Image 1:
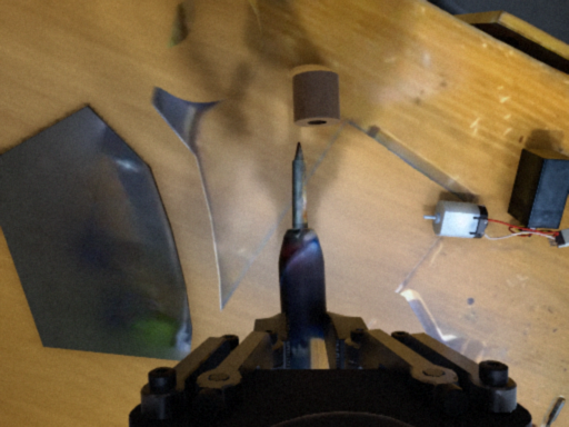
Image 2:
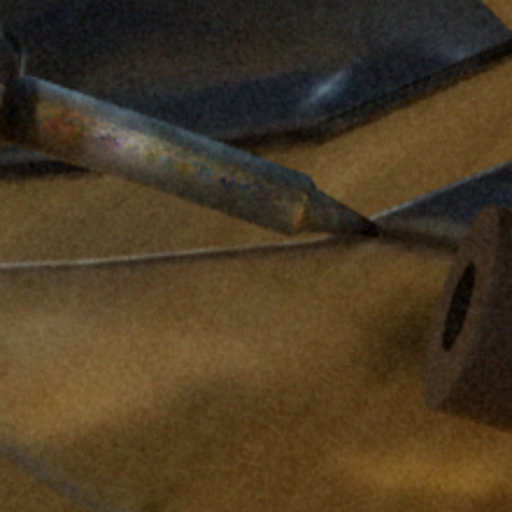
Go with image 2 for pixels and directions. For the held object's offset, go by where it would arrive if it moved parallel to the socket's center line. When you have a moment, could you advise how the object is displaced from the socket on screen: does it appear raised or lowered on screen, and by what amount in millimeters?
Raised, 5 mm
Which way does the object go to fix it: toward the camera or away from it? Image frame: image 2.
Toward the camera, 7 mm.
